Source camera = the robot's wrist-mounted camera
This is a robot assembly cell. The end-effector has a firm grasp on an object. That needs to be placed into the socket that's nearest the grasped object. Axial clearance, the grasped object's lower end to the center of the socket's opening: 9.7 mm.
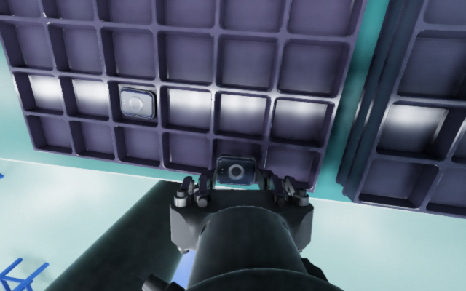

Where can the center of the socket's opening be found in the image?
[236, 160]
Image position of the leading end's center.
[235, 168]
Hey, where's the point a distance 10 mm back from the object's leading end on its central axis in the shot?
[236, 171]
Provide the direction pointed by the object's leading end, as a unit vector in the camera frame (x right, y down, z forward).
[-0.02, -0.22, 0.98]
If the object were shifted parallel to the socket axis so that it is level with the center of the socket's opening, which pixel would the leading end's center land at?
[236, 165]
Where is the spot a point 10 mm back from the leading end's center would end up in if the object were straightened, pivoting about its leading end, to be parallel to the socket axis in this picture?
[234, 172]
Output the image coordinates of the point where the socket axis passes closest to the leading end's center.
[235, 163]
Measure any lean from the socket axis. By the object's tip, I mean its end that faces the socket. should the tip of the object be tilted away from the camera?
no
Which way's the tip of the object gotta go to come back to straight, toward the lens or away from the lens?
Toward
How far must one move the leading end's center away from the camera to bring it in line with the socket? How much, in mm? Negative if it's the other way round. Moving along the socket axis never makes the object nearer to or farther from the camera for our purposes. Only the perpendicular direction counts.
-6.9
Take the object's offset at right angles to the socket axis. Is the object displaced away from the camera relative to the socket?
Yes
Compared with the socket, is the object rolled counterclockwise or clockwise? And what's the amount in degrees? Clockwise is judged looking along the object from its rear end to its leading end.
1° counterclockwise
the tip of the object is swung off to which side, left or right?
left
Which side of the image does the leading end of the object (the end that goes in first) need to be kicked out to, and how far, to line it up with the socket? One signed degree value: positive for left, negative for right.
-8°
